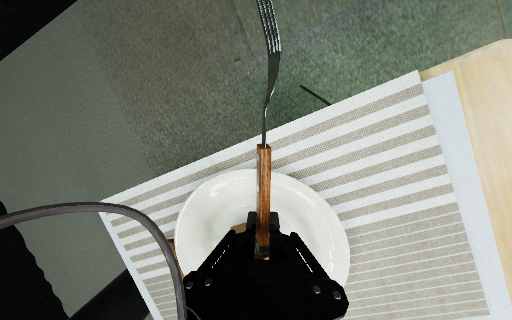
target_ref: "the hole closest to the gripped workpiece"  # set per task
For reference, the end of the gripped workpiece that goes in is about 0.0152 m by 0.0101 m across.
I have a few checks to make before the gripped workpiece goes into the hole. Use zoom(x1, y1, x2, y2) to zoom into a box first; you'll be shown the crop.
zoom(210, 180, 310, 280)
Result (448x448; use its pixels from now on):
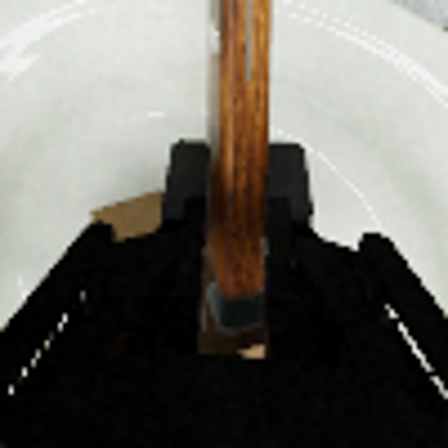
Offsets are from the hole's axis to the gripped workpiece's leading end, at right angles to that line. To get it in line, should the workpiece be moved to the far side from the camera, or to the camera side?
To the camera side, 2.7 mm.
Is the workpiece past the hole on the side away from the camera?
Yes
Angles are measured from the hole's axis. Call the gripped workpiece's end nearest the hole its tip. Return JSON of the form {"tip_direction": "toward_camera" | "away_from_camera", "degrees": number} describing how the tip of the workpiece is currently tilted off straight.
{"tip_direction": "away_from_camera", "degrees": 18}
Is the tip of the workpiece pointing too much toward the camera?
No
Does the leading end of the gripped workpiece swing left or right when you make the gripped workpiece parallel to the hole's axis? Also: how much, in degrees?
Right, 10°
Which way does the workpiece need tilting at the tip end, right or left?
Right
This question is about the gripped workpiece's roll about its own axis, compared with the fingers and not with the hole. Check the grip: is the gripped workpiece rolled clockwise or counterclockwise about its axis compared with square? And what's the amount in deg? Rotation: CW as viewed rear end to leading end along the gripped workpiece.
Counterclockwise, 16°
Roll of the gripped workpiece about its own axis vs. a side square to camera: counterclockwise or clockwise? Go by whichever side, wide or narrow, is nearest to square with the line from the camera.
Counterclockwise
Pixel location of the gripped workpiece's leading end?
(235, 276)
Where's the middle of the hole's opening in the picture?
(239, 300)
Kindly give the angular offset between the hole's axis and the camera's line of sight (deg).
54°
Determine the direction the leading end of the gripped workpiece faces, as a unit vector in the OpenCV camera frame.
[0.00, 0.91, 0.41]
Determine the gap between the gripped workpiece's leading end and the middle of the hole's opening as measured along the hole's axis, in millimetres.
4.1 mm
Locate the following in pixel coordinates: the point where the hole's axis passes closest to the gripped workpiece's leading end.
(235, 283)
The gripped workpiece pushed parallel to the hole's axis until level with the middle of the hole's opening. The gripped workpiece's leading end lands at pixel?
(239, 292)
